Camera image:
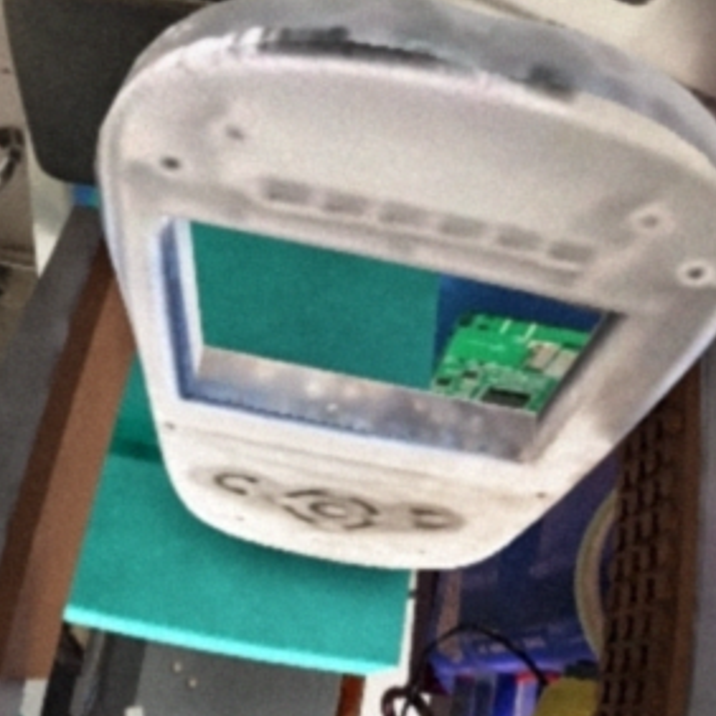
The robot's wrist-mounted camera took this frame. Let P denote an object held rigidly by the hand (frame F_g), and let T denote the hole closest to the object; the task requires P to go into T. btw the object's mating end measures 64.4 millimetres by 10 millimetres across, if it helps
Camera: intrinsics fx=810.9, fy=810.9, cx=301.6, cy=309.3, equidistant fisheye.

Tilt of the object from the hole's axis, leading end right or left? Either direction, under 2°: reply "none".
none
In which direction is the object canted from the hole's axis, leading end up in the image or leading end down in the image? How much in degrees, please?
6° down
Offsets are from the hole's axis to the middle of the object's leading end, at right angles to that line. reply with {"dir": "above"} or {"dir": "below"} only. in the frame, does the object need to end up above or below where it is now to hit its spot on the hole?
{"dir": "above"}
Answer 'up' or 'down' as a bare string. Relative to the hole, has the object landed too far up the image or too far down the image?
down
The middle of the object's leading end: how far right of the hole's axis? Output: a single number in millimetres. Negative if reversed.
26.1
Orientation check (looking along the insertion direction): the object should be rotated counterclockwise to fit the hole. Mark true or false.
True
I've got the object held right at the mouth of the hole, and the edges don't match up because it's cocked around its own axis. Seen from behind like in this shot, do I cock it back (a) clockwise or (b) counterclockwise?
b
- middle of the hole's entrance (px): [213, 446]
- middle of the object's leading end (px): [330, 540]
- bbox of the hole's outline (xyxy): [65, 393, 363, 498]
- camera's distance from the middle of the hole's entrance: 18.6 cm
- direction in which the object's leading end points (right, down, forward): [-0.07, 0.55, 0.83]
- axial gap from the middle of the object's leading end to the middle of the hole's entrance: 4.1 mm
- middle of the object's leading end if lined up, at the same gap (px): [213, 440]
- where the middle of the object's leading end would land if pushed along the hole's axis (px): [328, 543]
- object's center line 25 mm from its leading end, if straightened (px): [345, 514]
